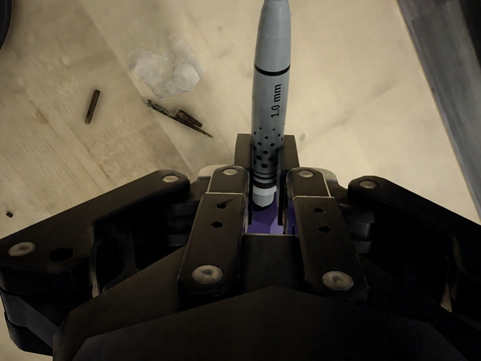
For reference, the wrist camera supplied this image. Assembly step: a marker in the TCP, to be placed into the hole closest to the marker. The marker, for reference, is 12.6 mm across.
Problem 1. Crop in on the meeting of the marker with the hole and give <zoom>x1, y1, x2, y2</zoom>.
<zoom>190, 120, 350, 280</zoom>
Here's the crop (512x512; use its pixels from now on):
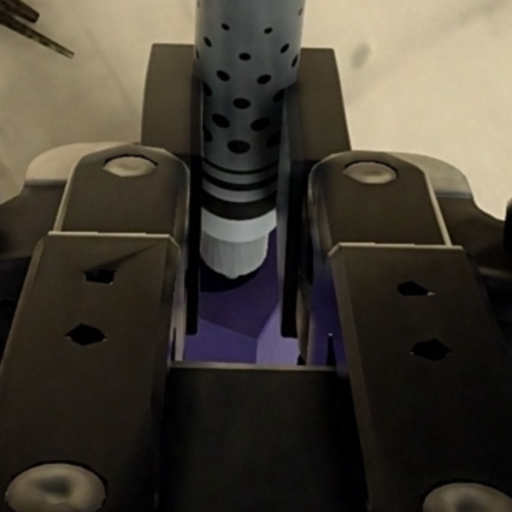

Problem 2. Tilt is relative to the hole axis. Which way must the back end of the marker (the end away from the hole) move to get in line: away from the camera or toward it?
Away from the camera

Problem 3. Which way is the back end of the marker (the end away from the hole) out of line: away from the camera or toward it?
Toward it

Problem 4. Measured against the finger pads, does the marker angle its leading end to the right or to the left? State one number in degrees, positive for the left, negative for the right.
0

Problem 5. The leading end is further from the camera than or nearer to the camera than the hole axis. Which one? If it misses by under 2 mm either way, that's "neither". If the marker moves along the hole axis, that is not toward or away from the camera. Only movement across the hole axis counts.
Nearer

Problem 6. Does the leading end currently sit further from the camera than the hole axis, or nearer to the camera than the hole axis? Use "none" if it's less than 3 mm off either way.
Nearer

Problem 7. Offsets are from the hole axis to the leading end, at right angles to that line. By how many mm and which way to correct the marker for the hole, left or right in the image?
3.3 mm left

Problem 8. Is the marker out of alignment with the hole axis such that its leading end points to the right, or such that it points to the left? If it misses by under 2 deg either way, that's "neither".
neither

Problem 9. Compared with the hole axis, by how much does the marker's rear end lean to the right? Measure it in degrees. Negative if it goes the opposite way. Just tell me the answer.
0

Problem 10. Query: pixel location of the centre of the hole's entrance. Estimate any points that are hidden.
[209, 254]

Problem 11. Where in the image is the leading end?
[231, 274]

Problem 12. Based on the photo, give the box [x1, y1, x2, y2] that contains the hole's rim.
[157, 218, 262, 292]

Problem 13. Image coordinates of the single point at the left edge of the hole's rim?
[157, 251]

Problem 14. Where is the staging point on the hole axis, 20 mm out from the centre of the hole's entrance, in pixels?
[214, 152]

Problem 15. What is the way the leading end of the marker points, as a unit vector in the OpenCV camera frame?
[0.00, 0.61, 0.79]

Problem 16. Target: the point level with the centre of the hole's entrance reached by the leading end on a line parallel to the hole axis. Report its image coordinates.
[230, 285]

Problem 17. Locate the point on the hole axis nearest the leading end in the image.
[210, 243]

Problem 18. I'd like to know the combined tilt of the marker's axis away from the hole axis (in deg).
11 deg
